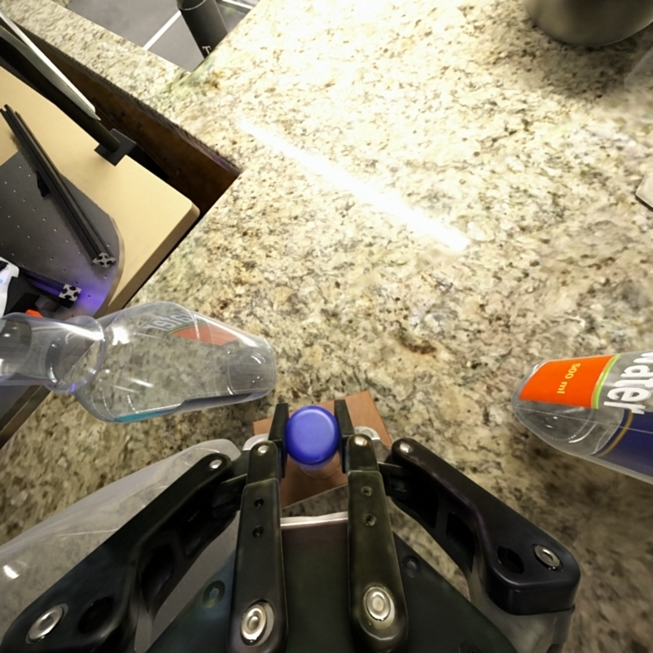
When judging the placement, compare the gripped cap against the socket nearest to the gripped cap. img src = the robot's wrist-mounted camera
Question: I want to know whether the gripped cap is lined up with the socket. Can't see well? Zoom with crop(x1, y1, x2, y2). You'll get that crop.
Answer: crop(260, 390, 370, 500)
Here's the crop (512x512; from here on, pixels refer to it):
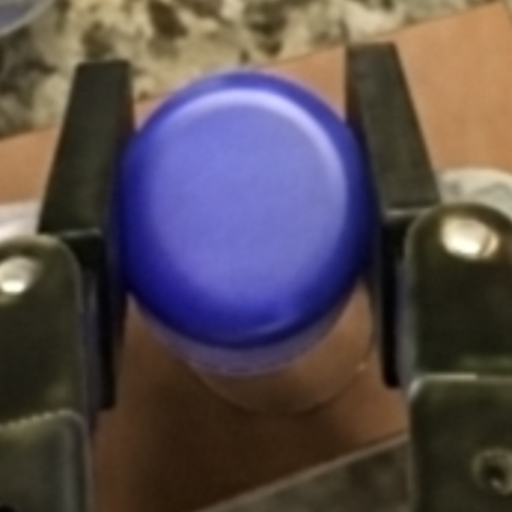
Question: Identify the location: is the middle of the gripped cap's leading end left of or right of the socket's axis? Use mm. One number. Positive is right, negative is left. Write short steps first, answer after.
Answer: Leading end at x=244, y=236, socket at x=278, y=287
Gap along the axis ≈ 31.7 mm
Pushed straight in, it lands at x=235, y=292
Its miss has a component of 42.7 px left
Scale that way ≈ 6.54 px/mm
Offset = 42.7 / 6.54 = 6.5 mm
=> -6.5
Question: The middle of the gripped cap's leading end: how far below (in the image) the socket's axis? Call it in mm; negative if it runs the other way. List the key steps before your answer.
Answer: Leading end at x=244, y=236, socket at x=278, y=287
Gap along the axis ≈ 31.7 mm
Pushed straight in, it lands at x=235, y=292
Its miss has a component of 5.6 px down in the image
Scale that way ≈ 7.25 px/mm
Offset = 5.6 / 7.25 = 0.8 mm
=> 0.8
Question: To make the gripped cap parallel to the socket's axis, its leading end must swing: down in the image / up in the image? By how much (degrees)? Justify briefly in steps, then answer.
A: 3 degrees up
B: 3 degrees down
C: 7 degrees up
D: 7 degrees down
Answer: Leading end at x=244, y=236
20 mm back along its center line: x=242, y=198
If it were straight, that would be at x=251, y=189
The difference has a component of 9.2 px down in the image
At about 9.03 px/mm, that's 9.2 / 9.03 = 1.0 mm
Its back end leans asin(1.0 / 20) = 3° that way, so its leading end points up in the image
=> B
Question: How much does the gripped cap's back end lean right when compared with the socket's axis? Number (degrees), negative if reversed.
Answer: -3
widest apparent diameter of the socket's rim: 237 px
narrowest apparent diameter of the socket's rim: 213 px
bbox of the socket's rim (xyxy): [170, 176, 383, 413]
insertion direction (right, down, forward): [-0.09, 0.64, 0.76]
